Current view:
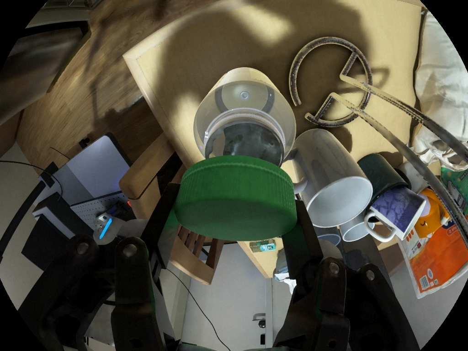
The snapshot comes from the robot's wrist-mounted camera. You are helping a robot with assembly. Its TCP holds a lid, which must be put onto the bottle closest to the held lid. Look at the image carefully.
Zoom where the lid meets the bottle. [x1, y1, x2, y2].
[150, 80, 340, 270]
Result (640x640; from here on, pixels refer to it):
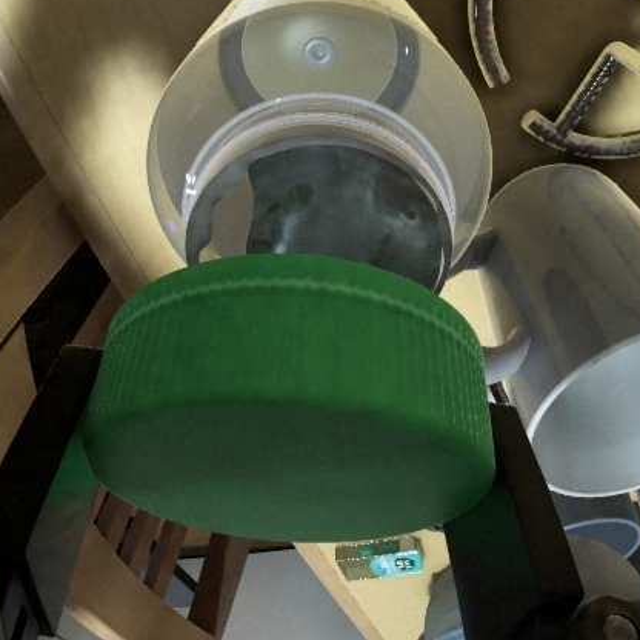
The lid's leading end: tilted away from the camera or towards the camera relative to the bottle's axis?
towards
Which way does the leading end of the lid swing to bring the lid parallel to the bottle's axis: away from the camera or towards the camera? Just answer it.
away
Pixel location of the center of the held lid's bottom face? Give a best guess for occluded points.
(293, 378)
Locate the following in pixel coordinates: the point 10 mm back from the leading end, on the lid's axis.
(289, 437)
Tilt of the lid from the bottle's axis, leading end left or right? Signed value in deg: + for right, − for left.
1
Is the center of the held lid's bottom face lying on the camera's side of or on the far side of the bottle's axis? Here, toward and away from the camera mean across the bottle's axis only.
far side
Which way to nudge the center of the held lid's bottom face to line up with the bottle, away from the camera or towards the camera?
towards
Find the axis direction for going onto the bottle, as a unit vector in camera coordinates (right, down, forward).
[0.05, -0.64, 0.76]
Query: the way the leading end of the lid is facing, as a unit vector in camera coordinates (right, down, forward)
[0.07, -0.81, 0.58]
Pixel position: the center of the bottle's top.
(318, 259)
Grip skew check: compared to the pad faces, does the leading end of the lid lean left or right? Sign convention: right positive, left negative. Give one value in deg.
-1
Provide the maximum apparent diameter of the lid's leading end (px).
376
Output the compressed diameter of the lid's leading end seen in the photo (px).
198
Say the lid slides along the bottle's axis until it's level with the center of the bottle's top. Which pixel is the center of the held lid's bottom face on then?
(298, 289)
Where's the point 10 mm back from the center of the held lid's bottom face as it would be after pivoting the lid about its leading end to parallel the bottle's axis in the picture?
(290, 428)
